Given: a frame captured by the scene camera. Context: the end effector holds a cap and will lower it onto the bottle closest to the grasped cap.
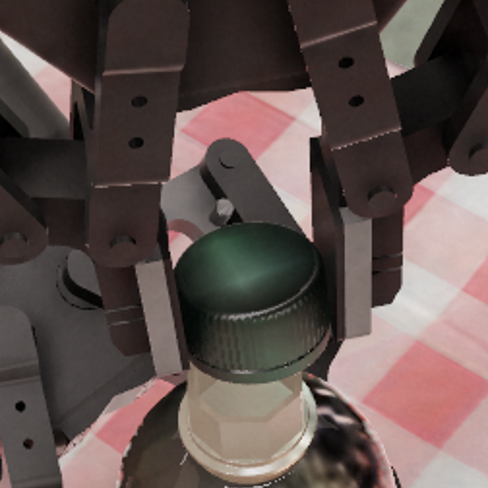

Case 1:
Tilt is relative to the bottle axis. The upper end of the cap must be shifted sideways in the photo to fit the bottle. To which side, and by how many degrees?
Right, 3°
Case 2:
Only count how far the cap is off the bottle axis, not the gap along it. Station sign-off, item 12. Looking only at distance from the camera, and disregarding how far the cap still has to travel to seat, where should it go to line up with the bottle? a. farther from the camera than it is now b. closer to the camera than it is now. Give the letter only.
b
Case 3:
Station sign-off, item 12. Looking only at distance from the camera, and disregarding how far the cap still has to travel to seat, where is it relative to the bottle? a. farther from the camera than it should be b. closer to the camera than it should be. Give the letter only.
a
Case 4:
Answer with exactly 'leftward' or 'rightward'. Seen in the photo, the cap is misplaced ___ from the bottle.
rightward
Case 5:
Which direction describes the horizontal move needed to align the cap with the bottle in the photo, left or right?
Left
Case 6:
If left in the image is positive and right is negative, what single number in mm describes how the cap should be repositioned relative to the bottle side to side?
+3.0 mm
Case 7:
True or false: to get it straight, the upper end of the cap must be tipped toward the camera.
True
